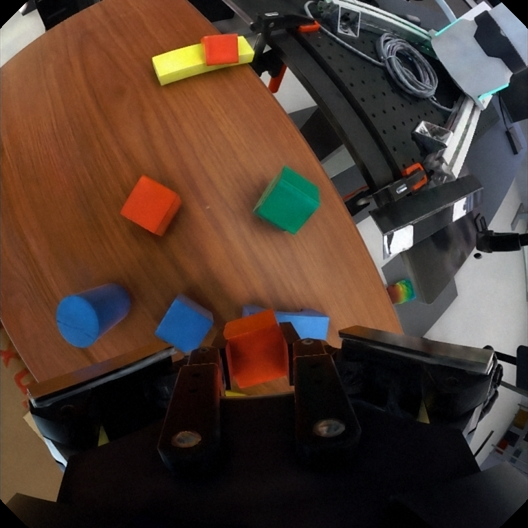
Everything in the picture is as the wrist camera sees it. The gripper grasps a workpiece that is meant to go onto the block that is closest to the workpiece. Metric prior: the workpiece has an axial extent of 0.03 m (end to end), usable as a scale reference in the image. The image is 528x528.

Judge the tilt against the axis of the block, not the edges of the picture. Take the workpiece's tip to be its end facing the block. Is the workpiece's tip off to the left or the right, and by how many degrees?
The right, 11.1°
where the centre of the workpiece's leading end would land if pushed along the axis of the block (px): x=251, y=329
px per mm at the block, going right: 1.4
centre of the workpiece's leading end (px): x=256, y=337
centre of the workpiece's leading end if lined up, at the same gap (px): x=298, y=342
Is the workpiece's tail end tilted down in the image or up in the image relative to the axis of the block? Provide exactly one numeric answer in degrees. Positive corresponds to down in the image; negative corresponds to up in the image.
0.9
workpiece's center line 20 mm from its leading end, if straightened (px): x=264, y=348
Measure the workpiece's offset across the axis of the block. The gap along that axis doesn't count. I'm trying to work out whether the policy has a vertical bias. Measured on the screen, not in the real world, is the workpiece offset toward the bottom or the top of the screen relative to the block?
Top
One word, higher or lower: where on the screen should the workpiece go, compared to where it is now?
lower
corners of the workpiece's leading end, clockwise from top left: x=225, y=322, x=272, y=307, x=286, y=350, x=241, y=363
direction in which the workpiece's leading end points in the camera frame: [-0.04, -0.05, 1.00]
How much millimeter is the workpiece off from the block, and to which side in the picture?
27.1 mm to the left
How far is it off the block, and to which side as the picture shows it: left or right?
27.1 mm to the left
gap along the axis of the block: 16.2 mm
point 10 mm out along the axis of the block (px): x=294, y=339
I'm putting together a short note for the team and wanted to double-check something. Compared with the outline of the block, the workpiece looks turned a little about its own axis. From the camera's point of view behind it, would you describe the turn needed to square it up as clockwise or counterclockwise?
Clockwise
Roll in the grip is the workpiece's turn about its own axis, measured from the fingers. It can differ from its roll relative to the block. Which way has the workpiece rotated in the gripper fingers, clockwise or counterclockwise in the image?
Counterclockwise
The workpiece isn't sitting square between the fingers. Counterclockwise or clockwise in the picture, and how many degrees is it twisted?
Counterclockwise, 13.5°
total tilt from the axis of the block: 11.2°
